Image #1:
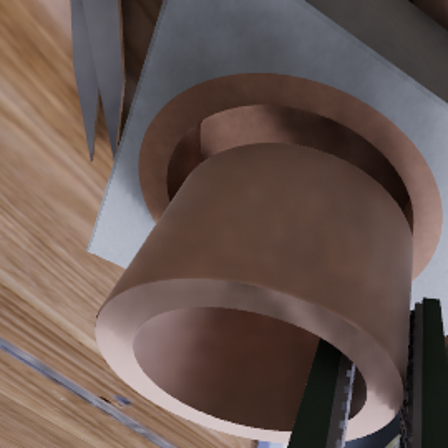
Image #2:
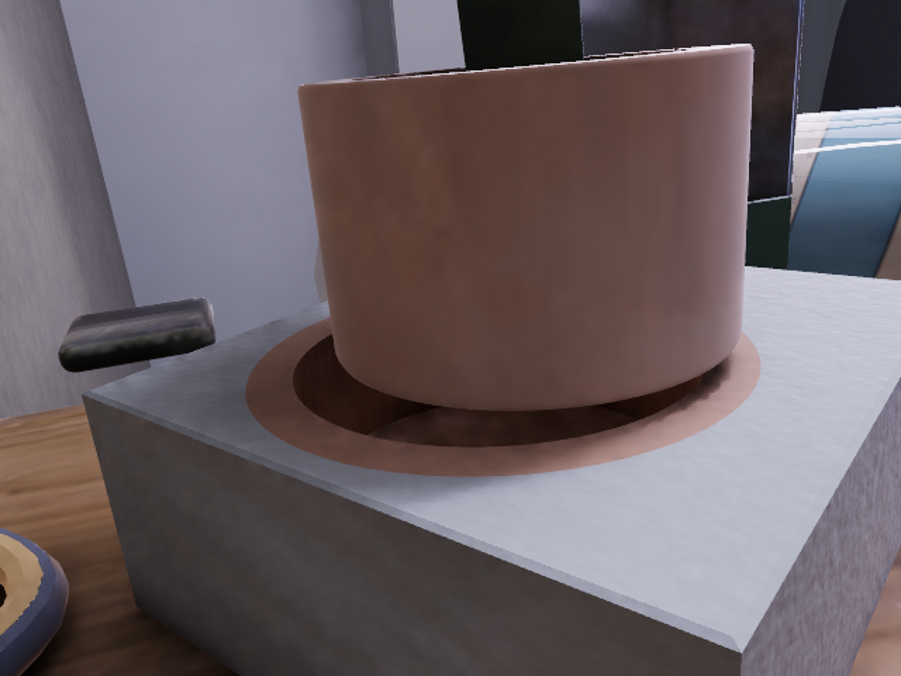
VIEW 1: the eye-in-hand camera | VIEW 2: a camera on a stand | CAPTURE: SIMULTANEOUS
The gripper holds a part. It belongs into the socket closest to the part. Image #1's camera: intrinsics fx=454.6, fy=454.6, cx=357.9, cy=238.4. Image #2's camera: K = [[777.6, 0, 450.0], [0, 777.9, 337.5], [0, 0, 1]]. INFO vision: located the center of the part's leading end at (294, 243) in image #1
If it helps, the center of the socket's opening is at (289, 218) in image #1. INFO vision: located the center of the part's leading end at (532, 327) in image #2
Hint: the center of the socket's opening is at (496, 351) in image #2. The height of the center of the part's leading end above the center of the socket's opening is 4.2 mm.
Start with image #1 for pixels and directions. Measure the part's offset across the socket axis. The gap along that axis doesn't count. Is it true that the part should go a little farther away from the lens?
No
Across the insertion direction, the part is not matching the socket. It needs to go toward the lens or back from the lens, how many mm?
Toward the lens, 6.4 mm.
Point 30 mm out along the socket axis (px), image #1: (265, 288)
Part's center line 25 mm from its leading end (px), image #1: (275, 302)
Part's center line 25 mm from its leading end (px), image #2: (525, 203)
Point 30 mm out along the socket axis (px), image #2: (487, 203)
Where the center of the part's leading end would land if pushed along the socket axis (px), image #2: (533, 346)
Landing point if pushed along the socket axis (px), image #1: (297, 235)
